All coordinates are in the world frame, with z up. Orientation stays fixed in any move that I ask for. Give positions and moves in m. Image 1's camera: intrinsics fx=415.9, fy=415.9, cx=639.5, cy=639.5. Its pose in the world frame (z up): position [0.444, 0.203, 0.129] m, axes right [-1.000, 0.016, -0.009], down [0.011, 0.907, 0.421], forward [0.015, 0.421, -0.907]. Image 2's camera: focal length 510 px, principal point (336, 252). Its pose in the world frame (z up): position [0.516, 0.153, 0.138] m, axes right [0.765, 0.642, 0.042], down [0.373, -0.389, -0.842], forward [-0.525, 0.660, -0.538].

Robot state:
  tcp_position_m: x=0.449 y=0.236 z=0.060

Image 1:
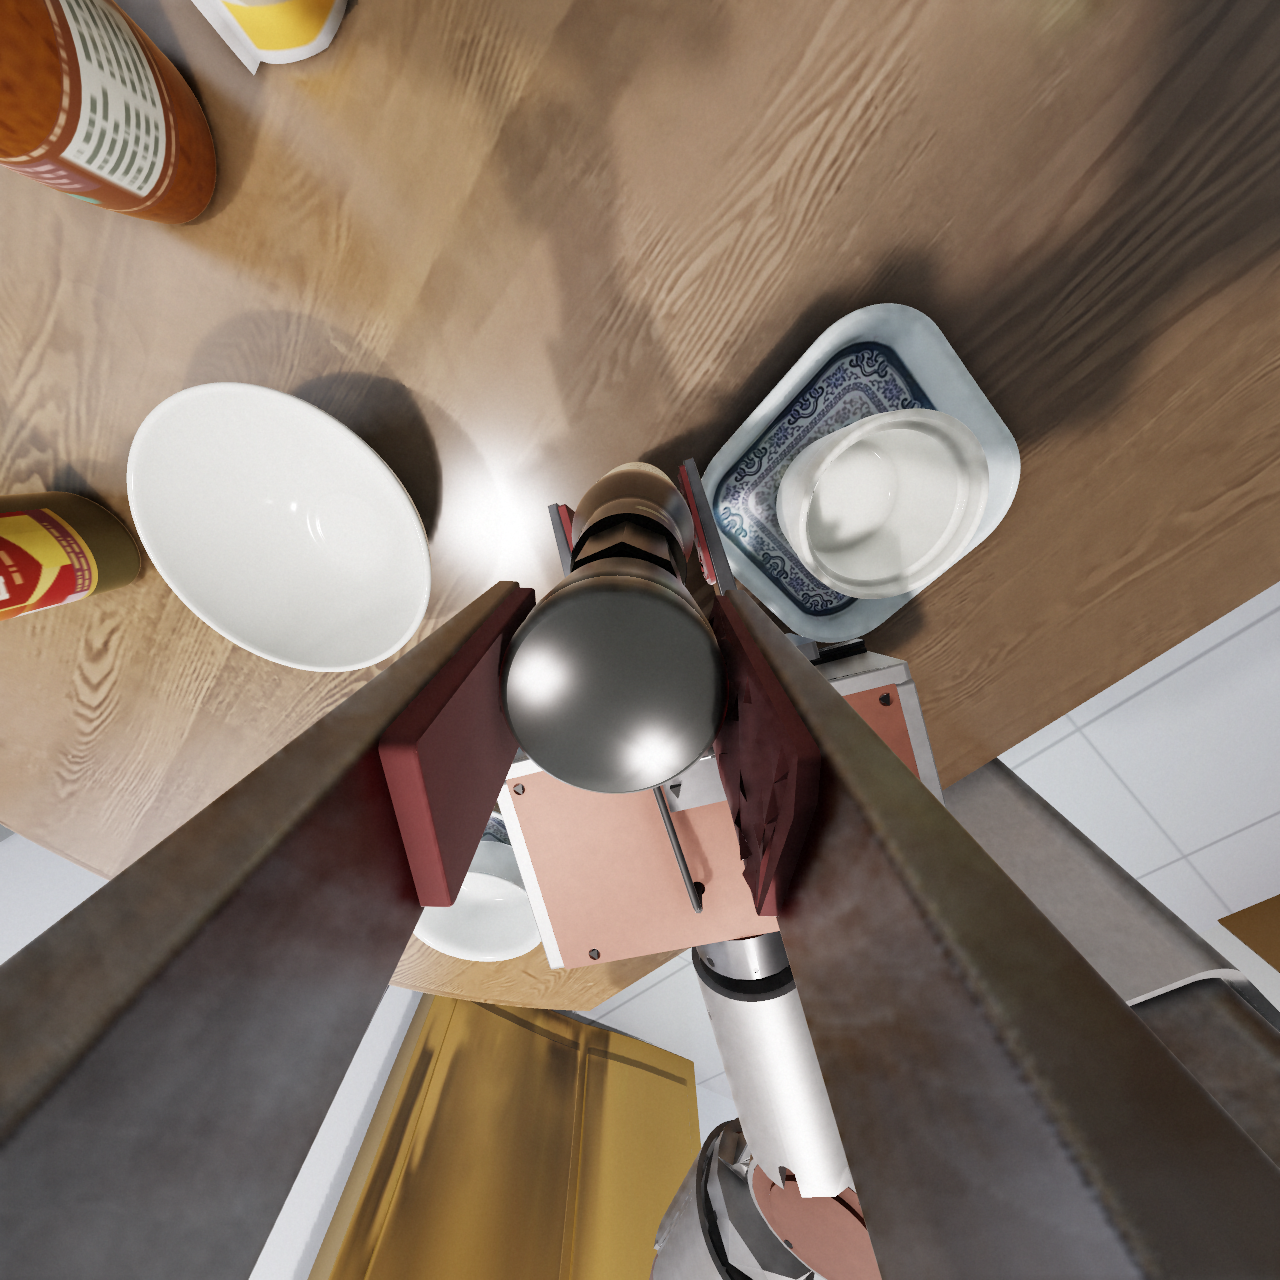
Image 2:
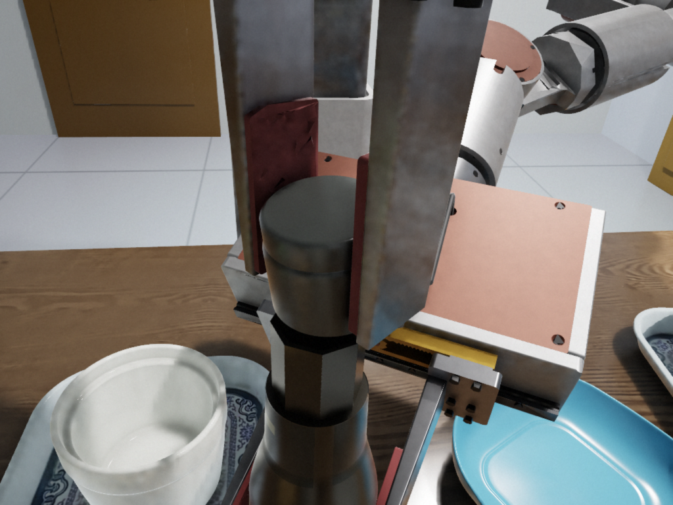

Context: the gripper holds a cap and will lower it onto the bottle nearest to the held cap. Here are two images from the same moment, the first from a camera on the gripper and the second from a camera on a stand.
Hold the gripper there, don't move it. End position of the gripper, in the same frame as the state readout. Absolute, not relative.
x=0.449 y=0.236 z=0.060

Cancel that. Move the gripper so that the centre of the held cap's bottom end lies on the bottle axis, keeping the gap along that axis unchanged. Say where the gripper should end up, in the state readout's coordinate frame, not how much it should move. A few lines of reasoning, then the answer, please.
Now at x=0.449 y=0.236 z=0.060
Move by x=0.000 y=-0.004 z=0.000
x: 0.449 + 0.000 = 0.449
y: 0.236 - 0.004 = 0.232
z: 0.060 + 0.000 = 0.060
=> x=0.449 y=0.232 z=0.060
